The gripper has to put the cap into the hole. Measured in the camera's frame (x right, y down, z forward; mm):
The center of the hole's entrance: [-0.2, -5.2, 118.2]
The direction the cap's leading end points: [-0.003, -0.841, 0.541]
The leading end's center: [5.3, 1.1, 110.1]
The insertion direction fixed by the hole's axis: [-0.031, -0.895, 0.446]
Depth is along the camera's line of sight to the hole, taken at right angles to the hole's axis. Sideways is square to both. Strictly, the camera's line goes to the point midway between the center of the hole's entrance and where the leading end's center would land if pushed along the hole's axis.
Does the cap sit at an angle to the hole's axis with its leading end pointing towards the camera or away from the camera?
Away

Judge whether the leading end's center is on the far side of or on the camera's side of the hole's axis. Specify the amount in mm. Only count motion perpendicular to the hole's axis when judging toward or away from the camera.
Camera's side, 4.3 mm

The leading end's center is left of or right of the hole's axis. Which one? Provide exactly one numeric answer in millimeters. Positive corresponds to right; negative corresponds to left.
5.3

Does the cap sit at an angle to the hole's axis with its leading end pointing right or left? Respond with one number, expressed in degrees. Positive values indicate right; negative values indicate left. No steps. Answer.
1.3
